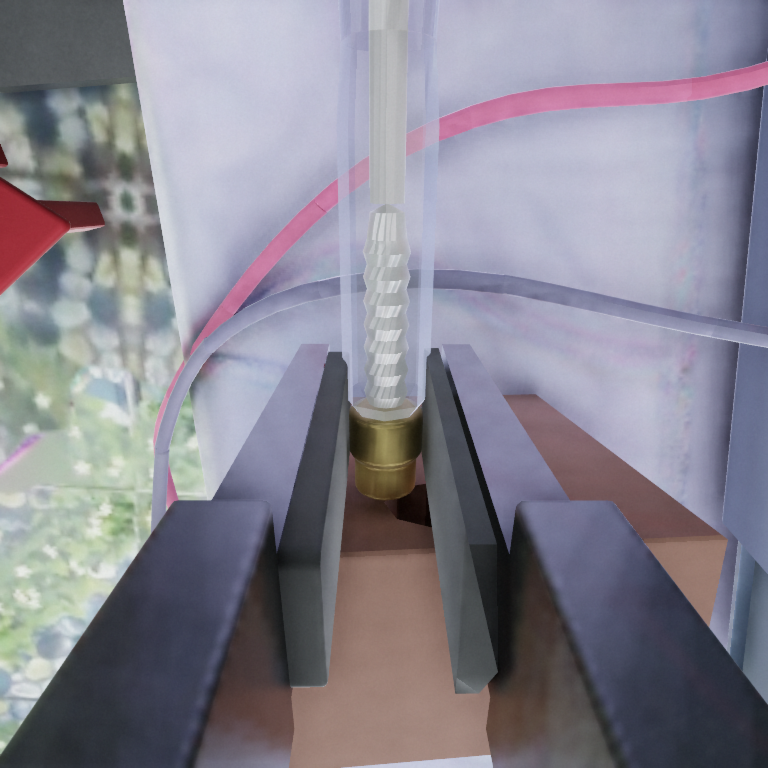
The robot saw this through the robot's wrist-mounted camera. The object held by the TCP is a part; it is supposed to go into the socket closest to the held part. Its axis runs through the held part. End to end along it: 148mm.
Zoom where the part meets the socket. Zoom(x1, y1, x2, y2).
zoom(200, 260, 590, 650)
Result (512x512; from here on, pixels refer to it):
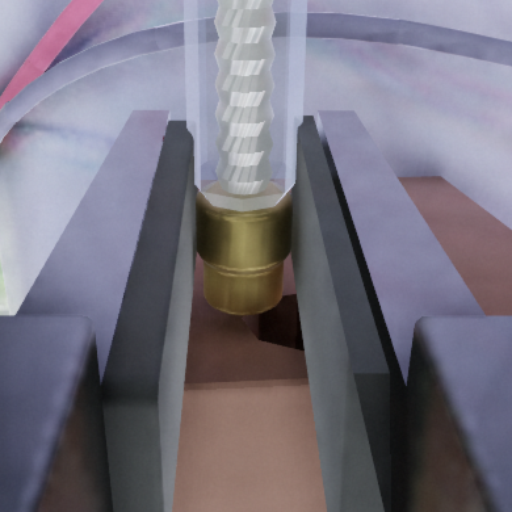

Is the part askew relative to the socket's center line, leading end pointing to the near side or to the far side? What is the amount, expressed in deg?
5.9° to the far side
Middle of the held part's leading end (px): (243, 299)
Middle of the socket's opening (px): (300, 319)
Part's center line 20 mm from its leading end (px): (244, 136)
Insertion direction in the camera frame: [-0.01, 0.96, 0.27]
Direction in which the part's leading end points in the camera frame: [0.00, 0.93, 0.36]
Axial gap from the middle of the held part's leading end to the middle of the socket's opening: 2.3 mm
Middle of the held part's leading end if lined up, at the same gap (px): (301, 301)
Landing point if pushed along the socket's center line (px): (242, 316)
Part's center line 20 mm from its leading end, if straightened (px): (245, 131)
